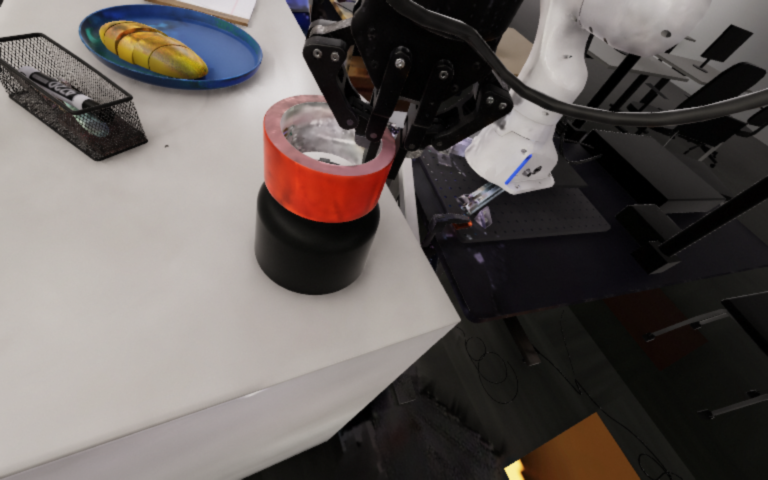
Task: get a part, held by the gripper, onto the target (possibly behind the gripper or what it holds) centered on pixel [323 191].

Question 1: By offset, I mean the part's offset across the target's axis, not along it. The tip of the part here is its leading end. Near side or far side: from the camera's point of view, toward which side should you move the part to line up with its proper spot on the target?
Far side
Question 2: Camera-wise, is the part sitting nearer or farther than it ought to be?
nearer
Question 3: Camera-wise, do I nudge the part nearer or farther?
farther
